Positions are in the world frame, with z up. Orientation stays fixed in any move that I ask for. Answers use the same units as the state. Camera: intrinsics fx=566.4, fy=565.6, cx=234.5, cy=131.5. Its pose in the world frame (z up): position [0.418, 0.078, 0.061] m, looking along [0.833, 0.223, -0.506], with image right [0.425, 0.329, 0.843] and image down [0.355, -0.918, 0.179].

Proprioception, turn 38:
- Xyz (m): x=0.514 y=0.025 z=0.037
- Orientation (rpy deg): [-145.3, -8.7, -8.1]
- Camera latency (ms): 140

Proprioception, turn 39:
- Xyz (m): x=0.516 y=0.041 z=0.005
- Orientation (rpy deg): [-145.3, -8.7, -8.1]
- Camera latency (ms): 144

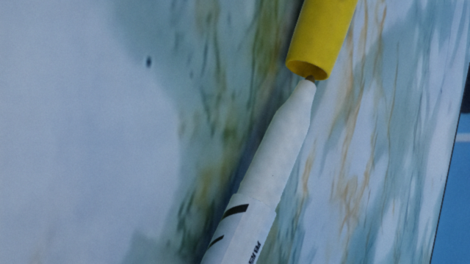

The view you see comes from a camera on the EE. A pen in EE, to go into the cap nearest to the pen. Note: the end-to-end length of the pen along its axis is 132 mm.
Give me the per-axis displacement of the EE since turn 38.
x=0.002 y=0.016 z=-0.032
